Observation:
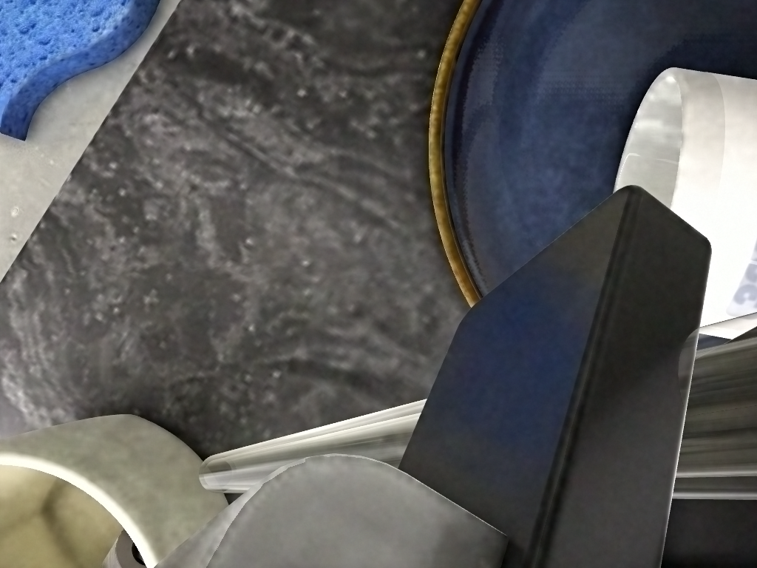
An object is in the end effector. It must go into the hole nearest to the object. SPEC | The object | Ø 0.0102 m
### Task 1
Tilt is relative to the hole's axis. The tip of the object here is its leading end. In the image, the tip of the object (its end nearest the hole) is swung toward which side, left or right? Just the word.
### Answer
right
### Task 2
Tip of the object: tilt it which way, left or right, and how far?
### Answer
3.2° to the left
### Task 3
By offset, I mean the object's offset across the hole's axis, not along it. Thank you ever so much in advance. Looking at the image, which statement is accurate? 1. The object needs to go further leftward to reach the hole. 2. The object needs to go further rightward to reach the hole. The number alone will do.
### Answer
1
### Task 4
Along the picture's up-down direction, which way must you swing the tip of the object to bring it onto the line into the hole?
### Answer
Downward
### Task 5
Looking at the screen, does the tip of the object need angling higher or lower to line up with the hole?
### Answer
Lower
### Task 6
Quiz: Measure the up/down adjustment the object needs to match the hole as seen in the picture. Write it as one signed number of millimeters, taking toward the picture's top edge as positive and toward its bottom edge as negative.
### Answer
-2.4 mm
